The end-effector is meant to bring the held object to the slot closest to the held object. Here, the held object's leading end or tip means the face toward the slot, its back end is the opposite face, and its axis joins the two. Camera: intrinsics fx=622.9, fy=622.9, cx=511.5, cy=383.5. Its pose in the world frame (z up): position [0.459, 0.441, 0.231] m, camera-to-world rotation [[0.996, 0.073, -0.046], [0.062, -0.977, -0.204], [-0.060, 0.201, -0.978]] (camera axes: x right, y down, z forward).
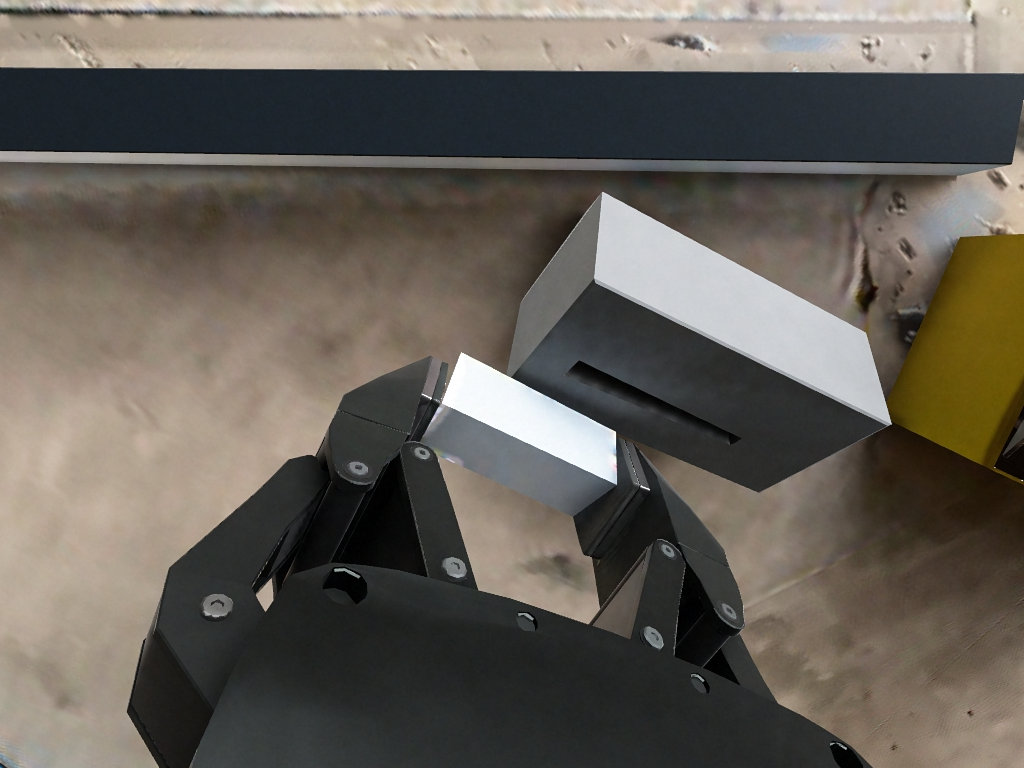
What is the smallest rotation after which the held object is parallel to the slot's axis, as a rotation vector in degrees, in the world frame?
[9, 0, 1]
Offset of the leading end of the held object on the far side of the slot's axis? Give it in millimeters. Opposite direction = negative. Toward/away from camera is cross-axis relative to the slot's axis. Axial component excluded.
-5
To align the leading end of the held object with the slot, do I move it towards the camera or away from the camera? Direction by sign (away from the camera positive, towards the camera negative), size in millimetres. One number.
5
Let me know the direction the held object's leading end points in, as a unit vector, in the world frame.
[0.07, 0.51, -0.86]
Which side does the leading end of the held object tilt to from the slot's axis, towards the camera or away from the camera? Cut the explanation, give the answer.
Away
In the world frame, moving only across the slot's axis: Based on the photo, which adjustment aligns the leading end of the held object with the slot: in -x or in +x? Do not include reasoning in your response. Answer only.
+x
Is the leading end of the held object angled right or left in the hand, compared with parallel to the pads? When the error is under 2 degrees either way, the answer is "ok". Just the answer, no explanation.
ok
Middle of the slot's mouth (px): (659, 405)
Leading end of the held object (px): (540, 393)
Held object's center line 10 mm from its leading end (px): (535, 420)
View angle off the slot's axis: 53 degrees
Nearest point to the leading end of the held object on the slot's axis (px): (659, 414)
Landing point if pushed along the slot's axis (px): (541, 385)
